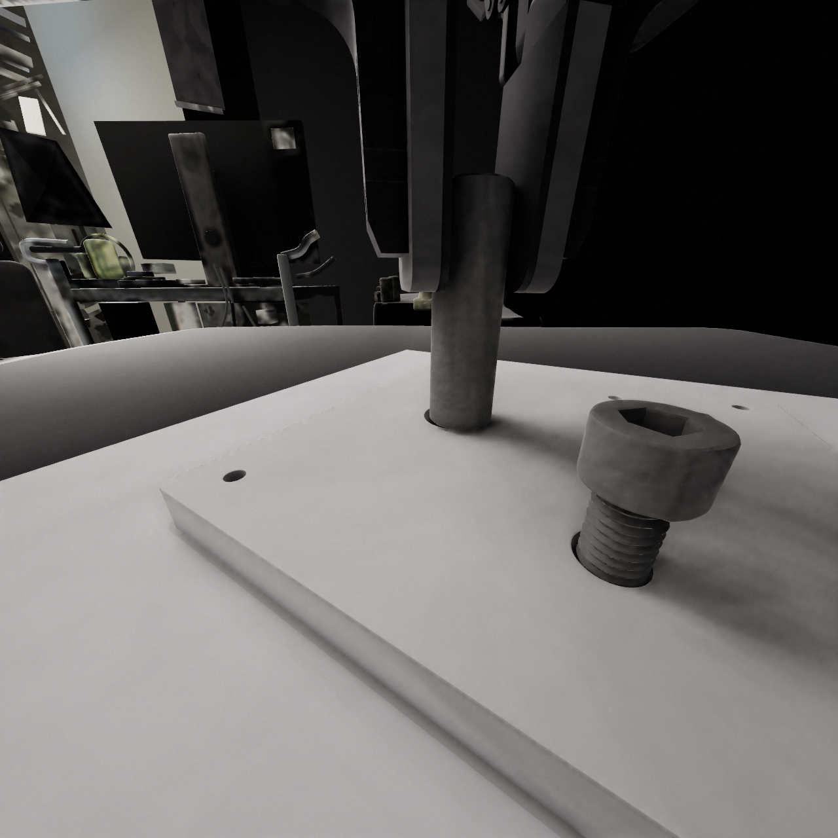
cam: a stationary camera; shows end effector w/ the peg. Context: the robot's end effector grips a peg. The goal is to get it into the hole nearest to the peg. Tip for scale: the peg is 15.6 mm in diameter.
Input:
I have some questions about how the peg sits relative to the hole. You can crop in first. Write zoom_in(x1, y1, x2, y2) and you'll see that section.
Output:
zoom_in(270, 210, 590, 530)
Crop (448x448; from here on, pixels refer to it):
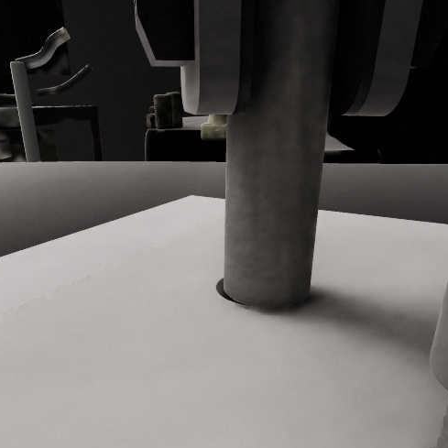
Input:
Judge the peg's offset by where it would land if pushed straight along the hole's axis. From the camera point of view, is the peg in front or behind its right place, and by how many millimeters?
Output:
In front, 2.8 mm
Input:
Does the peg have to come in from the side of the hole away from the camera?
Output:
No
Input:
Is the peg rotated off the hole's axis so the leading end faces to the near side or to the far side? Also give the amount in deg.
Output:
Near side, 1°
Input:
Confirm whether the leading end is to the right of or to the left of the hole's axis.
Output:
Right
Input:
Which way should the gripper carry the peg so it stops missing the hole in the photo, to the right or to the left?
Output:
It should carry it to the left.
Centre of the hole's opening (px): (260, 286)
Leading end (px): (265, 291)
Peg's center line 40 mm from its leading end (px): (281, 40)
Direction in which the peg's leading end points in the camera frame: [0.00, 0.92, 0.39]
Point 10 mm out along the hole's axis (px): (263, 235)
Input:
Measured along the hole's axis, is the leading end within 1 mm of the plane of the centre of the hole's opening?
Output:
Yes
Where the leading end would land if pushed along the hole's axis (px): (265, 292)
